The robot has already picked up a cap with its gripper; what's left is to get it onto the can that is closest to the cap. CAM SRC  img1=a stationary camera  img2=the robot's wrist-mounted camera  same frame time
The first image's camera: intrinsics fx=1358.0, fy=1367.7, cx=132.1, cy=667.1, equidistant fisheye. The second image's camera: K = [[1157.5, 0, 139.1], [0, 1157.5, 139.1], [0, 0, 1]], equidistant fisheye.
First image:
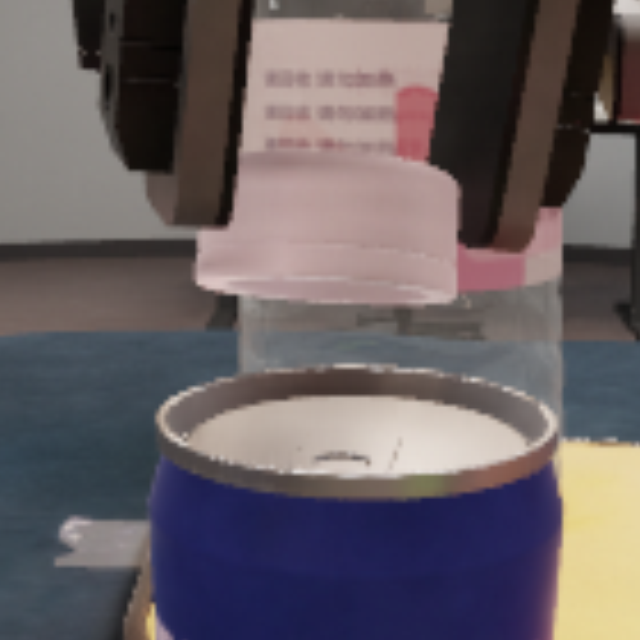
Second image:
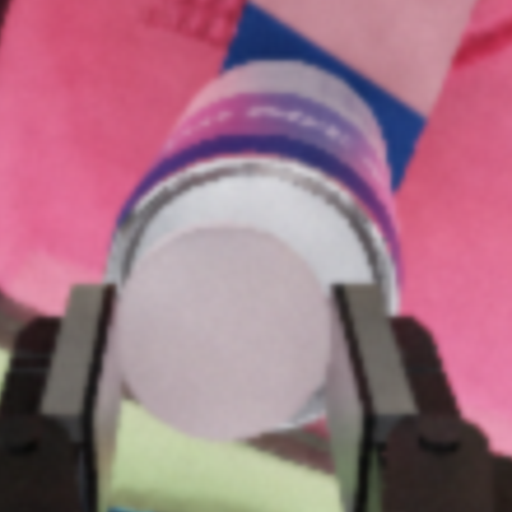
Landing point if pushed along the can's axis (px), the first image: (326, 429)
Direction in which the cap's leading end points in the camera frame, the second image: [0.03, 0.02, 1.00]
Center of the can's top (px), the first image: (357, 431)
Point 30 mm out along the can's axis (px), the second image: (234, 366)
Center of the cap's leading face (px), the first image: (325, 290)
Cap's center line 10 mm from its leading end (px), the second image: (223, 331)
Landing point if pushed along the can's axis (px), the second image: (230, 284)
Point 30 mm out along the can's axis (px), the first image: (356, 195)

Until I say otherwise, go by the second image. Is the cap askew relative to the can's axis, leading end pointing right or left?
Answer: Left

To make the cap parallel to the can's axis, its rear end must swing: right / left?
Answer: Left
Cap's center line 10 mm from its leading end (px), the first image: (329, 211)
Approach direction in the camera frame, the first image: [0.05, 0.90, 0.44]
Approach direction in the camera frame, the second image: [0.17, -0.22, 0.96]
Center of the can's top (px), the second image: (250, 296)

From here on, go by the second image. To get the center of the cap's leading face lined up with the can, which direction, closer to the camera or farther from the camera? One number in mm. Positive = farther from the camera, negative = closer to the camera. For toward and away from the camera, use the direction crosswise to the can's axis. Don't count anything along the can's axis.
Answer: 1.4

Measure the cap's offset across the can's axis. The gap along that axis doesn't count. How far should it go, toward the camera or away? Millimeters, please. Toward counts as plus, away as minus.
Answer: -1.4 mm

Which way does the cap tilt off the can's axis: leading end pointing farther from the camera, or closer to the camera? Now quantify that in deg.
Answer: Farther, 15.6°

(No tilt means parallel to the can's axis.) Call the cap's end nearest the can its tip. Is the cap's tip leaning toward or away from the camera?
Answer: It's leaning away from the camera.
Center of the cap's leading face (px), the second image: (220, 322)

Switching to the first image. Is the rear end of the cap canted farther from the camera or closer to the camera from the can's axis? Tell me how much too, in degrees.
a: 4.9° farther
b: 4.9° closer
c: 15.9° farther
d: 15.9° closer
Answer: c

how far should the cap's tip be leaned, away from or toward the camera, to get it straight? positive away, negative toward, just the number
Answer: +15.9°
